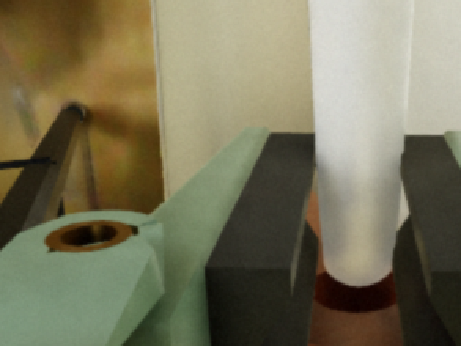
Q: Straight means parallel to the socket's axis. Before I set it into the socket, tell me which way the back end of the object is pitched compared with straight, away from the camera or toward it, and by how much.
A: Toward the camera by 20°
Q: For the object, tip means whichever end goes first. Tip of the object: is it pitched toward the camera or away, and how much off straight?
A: Away, 20°
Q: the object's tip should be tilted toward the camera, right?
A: yes
